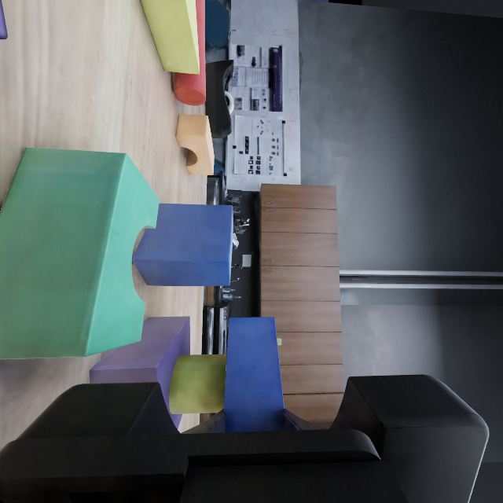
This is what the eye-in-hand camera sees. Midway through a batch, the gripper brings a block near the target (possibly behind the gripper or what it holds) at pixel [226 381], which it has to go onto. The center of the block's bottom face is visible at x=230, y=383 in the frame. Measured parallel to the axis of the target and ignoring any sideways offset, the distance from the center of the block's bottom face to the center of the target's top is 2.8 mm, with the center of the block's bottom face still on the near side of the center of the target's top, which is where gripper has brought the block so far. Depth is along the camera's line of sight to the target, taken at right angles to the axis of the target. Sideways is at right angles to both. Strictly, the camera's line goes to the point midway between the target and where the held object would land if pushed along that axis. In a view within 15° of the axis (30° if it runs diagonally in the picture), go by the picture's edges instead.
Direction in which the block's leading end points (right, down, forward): [-1.00, 0.02, -0.01]
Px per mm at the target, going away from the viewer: 0.1
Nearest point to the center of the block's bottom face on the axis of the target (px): x=229, y=381
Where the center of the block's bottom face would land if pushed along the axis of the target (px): x=226, y=383

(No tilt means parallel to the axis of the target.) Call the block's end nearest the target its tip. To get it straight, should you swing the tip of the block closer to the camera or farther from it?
closer

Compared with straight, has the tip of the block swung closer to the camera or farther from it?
farther

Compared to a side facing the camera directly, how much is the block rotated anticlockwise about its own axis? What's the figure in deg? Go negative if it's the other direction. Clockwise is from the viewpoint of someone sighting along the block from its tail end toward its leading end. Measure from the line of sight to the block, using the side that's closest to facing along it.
-10.9

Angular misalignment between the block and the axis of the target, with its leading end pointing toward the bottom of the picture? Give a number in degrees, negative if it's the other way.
0.0
